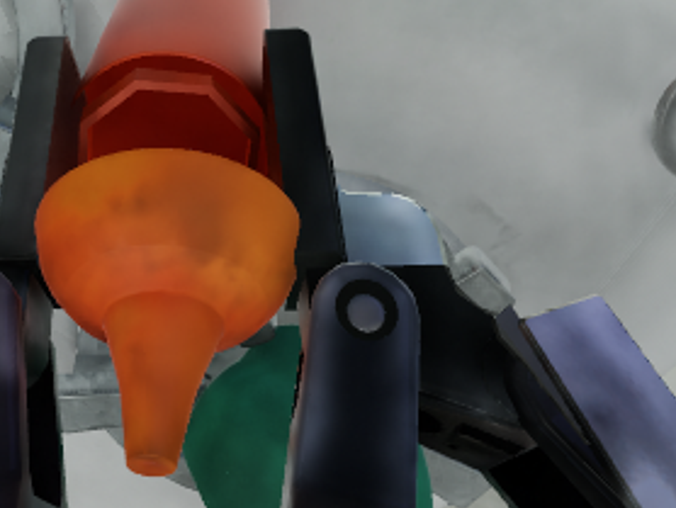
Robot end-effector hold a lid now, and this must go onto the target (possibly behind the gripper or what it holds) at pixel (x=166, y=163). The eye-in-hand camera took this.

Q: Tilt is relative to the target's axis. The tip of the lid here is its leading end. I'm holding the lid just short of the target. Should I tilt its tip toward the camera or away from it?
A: Away from the camera.
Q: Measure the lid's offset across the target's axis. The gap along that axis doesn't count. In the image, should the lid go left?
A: Yes
